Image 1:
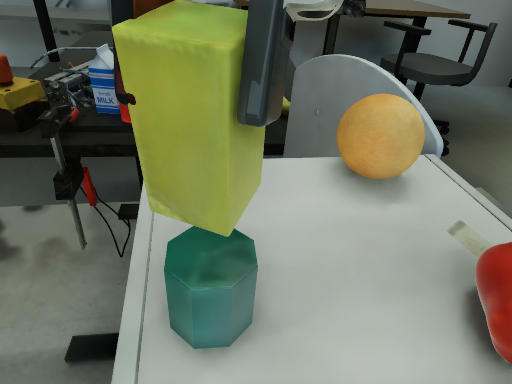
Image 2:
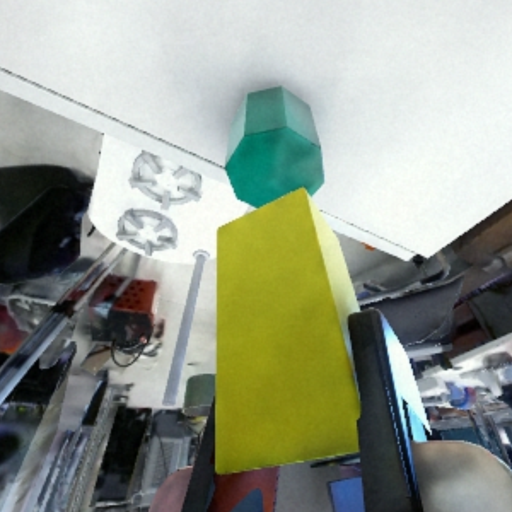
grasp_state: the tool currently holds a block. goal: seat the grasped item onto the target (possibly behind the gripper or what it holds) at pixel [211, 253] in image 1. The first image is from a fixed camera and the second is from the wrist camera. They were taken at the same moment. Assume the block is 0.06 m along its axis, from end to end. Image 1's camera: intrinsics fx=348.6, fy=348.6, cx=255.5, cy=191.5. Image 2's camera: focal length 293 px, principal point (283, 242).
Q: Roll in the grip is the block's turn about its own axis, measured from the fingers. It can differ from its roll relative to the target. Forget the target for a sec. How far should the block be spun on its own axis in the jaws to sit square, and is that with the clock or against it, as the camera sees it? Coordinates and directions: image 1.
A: 5.0 degrees against the clock

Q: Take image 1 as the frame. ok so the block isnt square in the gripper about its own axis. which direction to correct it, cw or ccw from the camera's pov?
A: ccw

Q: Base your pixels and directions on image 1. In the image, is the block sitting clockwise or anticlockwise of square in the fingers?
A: clockwise

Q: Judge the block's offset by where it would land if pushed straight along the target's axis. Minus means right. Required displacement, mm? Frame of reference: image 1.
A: -1.2 mm

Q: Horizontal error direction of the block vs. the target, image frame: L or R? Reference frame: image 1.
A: L

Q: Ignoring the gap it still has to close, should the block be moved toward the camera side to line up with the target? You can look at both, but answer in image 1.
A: No

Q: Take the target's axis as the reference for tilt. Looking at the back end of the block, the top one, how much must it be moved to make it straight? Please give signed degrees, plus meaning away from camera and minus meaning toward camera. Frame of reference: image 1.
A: +6.8°

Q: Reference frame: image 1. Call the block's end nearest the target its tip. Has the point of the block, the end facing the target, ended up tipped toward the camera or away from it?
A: Away from it

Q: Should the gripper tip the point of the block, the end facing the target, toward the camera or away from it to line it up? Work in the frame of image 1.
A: Toward the camera

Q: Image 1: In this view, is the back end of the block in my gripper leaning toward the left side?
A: Yes

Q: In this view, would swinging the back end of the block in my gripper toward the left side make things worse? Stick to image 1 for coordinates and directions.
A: Yes

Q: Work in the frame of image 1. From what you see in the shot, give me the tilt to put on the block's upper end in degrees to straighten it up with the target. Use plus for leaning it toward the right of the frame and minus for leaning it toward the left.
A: 1.9°
